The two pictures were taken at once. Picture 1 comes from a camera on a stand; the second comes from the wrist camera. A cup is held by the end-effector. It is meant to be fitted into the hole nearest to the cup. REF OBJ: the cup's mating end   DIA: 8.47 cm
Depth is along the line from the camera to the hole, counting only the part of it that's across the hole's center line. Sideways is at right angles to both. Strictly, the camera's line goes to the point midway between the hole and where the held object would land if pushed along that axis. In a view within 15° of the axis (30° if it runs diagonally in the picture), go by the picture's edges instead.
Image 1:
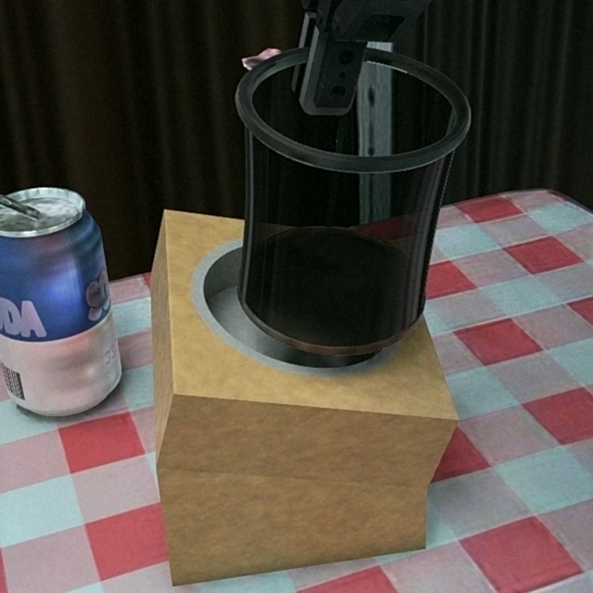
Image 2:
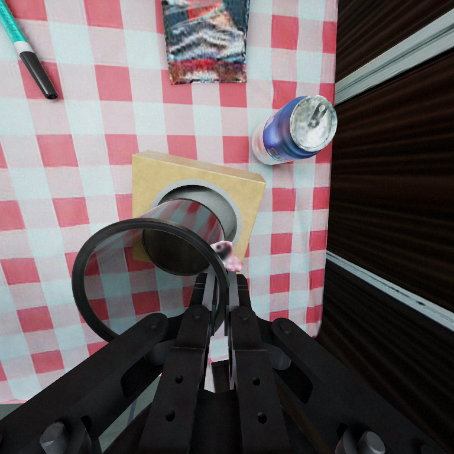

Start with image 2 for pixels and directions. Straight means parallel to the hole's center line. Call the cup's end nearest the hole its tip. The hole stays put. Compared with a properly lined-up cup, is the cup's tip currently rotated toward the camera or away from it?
The tip is rotated 10° away from the camera.

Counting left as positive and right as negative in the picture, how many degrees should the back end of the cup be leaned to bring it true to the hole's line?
-4°

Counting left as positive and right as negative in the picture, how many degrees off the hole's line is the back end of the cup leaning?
4°

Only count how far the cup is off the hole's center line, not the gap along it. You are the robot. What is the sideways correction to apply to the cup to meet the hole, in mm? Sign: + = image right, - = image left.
+7 mm

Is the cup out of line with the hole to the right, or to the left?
left

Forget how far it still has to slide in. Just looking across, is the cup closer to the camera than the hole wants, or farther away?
farther away
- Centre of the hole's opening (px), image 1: (298, 301)
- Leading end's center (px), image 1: (331, 290)
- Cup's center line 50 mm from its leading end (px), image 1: (342, 197)
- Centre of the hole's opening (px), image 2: (196, 225)
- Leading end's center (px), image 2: (184, 238)
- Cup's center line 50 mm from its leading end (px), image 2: (171, 259)
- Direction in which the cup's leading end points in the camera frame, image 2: [0.00, -0.28, 0.96]
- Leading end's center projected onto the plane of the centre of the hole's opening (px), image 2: (187, 231)
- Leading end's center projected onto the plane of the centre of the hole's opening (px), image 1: (322, 316)

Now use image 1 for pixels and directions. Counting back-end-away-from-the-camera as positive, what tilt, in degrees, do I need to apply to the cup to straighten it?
5 degrees

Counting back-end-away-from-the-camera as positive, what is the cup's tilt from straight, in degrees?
-5 degrees
